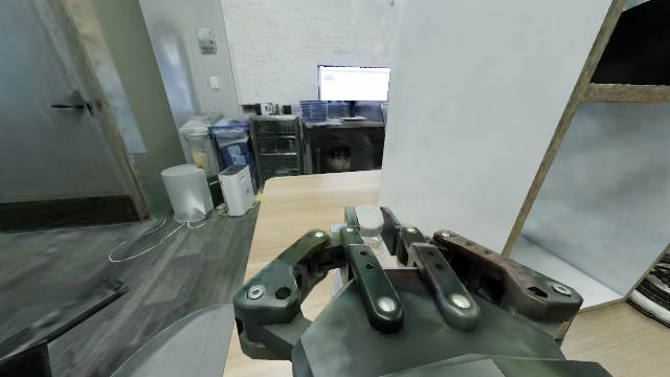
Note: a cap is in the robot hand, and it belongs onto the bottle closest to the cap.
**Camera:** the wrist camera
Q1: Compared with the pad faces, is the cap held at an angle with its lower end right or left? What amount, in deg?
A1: 1 degree right
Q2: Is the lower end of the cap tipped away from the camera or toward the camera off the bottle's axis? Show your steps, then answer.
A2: Lower end at (366, 224)
10 mm back along its center line: (368, 216)
If it were straight, that would be at (367, 214)
The difference has a component of 1.8 px toward the camera
At about 0.66 px/mm, that's 1.8 / 0.66 = 2.7 mm
Its upper end leans asin(2.7 / 10) = 16° that way, so its lower end points away from the camera
=> Away
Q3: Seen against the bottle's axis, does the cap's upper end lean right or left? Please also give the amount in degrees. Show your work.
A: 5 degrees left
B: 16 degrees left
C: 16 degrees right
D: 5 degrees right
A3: Lower end at (366, 224)
10 mm back along its center line: (368, 216)
If it were straight, that would be at (367, 214)
The difference has a component of 1.0 px right
At about 1.29 px/mm, that's 1.0 / 1.29 = 0.8 mm
Its upper end leans asin(0.8 / 10) = 5° that way, so its lower end points left
=> D
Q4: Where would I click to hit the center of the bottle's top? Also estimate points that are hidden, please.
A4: (370, 235)
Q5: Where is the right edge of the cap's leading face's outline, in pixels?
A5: (382, 227)
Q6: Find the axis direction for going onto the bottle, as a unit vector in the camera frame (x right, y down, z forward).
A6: [-0.01, 0.91, 0.41]
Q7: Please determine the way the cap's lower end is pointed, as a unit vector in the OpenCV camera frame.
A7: [-0.03, 0.76, 0.65]
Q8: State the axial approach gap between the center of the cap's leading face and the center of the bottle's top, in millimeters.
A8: 11.5
